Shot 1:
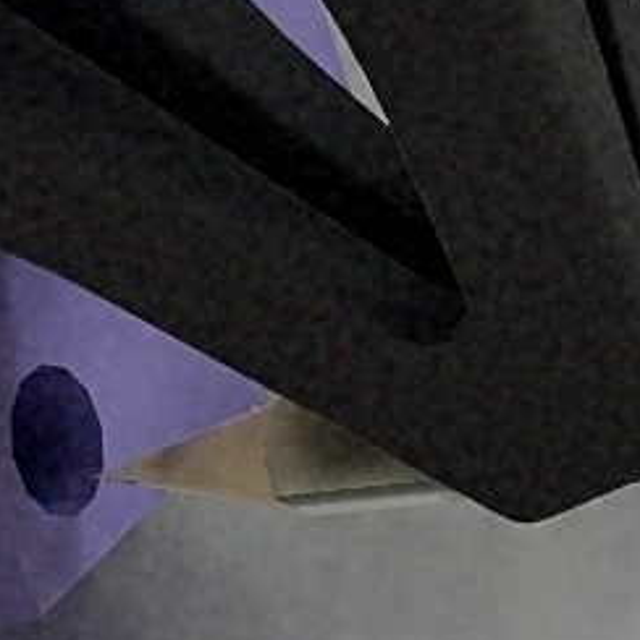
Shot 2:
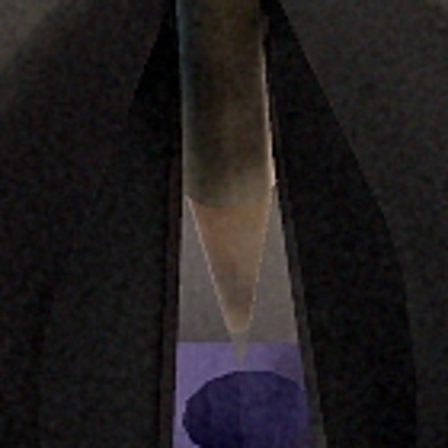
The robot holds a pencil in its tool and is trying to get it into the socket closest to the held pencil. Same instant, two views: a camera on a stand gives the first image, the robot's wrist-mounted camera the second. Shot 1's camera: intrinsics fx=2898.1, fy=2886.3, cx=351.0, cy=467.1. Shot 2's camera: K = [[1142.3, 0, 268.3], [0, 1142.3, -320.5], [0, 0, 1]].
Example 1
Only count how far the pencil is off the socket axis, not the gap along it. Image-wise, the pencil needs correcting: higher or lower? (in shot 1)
Higher
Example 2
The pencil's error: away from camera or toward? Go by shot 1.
Away from the camera.
